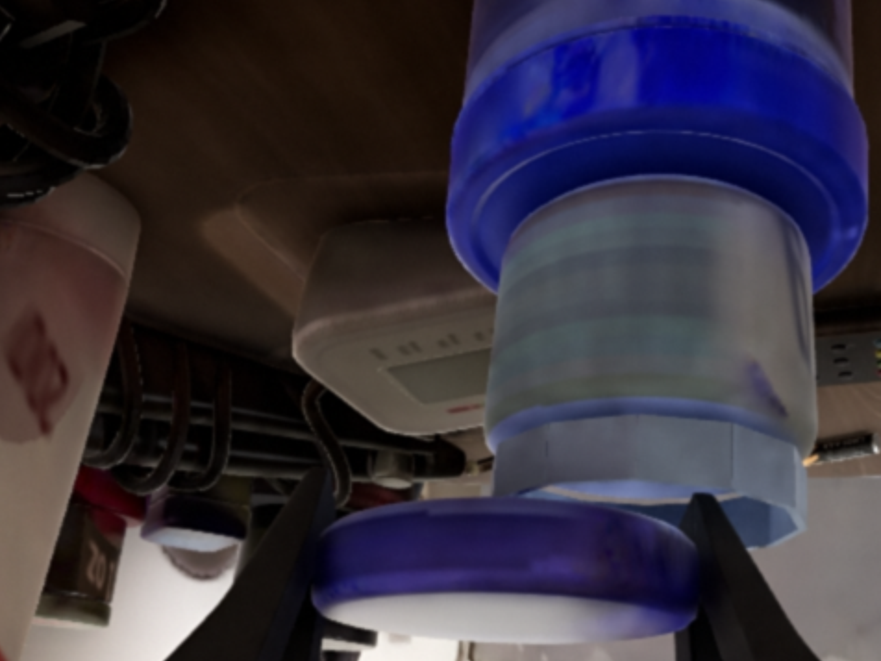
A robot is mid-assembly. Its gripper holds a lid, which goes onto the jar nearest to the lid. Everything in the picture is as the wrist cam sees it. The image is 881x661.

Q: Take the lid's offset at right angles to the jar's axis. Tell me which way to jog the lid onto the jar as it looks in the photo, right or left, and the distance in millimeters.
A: Right, 21.4 millimeters

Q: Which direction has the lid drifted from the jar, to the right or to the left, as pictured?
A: It has drifted to the left.

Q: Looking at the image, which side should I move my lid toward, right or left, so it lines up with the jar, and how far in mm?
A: Right, 21.4 mm

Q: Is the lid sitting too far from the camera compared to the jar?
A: No

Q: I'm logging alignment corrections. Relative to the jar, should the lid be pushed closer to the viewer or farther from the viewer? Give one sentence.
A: It should be pushed farther from the viewer.

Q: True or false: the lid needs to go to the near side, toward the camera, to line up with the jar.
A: False

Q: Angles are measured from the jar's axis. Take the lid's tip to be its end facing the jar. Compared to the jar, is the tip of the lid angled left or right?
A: Left.
